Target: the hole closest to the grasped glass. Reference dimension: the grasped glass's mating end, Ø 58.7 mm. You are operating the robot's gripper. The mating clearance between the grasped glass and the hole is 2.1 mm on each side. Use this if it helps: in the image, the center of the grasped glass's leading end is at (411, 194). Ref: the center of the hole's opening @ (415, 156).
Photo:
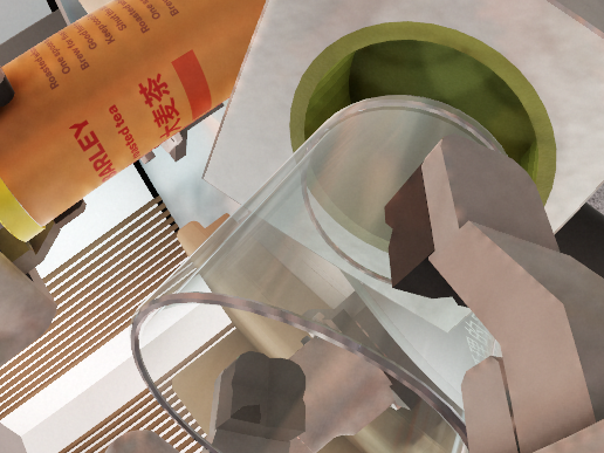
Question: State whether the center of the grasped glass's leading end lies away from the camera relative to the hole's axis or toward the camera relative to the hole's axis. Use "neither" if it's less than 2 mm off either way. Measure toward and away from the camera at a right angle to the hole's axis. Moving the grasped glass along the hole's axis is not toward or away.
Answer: away
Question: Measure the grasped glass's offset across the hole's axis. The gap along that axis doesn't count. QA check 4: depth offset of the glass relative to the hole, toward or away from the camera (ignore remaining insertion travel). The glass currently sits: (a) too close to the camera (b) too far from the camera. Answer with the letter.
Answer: b
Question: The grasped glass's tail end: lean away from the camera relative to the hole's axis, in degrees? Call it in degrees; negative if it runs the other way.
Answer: -1
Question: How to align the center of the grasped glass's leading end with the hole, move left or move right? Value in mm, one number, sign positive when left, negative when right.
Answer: 3.1
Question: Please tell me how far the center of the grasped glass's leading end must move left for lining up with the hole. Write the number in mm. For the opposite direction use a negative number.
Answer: 3.1
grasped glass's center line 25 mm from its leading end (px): (380, 258)
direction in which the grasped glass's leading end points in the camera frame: [0.38, -0.44, 0.82]
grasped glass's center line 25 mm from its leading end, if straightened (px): (380, 259)
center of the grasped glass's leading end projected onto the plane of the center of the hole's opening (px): (420, 175)
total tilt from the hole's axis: 1°
